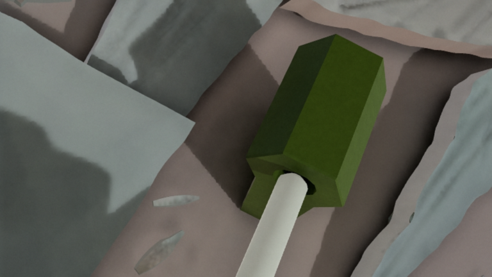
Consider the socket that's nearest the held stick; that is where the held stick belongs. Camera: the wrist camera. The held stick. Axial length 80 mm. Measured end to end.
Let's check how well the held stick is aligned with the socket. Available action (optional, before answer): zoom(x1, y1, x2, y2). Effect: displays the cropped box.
zoom(190, 87, 380, 277)
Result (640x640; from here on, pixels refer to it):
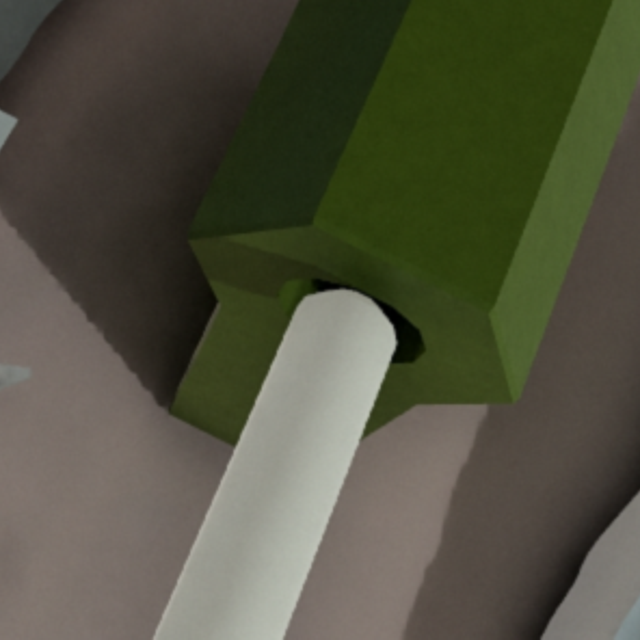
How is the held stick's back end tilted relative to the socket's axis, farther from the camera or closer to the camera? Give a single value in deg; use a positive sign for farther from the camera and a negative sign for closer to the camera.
-10
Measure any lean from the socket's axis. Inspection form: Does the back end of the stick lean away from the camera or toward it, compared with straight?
The back end leans 10° toward the camera.
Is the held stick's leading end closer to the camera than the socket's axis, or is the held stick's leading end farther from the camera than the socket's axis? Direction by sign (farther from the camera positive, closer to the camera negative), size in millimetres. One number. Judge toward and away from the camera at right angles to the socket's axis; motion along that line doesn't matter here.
-3.5
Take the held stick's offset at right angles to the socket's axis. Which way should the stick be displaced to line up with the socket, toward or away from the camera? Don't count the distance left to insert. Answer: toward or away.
away
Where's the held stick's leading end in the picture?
[353, 308]
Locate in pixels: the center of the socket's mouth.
[350, 322]
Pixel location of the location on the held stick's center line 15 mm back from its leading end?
[276, 495]
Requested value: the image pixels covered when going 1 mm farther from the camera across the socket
5.9
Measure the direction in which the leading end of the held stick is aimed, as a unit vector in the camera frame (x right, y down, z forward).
[0.37, -0.72, 0.59]
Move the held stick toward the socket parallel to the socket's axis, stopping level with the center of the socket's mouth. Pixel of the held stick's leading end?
[356, 301]
